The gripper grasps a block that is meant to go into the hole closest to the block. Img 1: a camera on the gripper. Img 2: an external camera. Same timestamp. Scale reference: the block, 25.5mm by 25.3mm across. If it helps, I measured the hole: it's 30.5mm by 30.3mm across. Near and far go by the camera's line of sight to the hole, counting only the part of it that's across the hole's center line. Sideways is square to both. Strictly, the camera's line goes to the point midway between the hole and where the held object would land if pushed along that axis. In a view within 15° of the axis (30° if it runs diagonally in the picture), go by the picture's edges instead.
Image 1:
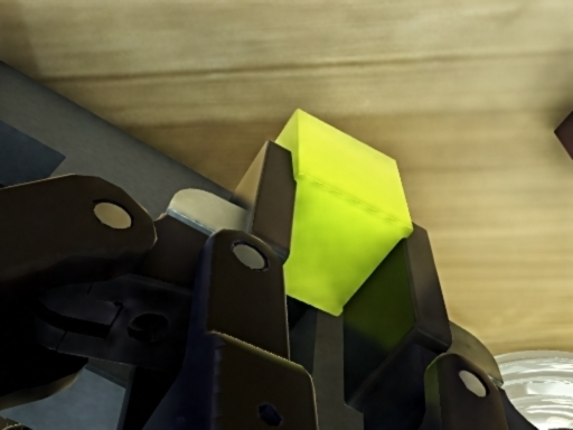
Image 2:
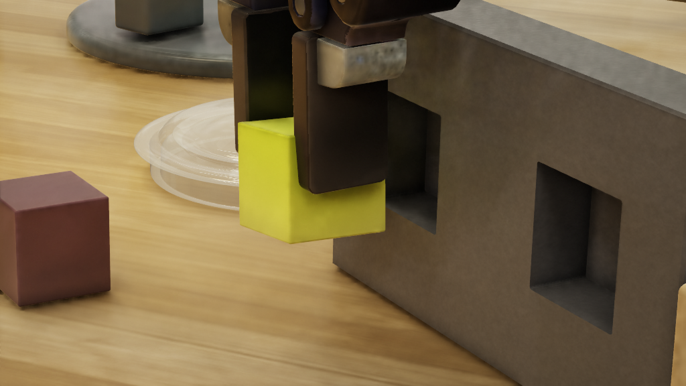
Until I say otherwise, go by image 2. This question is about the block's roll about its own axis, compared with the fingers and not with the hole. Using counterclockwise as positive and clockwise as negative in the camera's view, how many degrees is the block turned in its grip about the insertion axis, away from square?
+6°

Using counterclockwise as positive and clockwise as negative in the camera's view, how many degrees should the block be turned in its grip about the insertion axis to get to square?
-6°

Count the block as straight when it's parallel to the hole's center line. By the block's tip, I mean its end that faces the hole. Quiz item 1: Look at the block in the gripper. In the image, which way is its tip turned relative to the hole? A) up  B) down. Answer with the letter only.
B

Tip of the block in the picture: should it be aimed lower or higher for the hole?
higher

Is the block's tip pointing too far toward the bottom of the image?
Yes

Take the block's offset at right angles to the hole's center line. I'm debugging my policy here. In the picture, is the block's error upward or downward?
Downward

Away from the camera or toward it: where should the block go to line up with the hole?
Away from it

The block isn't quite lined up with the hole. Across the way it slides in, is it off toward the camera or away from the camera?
toward

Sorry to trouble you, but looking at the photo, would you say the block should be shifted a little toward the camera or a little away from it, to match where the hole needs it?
away

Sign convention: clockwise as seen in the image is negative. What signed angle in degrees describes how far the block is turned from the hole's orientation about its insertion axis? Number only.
7

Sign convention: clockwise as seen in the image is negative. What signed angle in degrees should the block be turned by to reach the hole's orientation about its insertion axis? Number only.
-7

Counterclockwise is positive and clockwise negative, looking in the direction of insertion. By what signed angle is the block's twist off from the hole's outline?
+7°
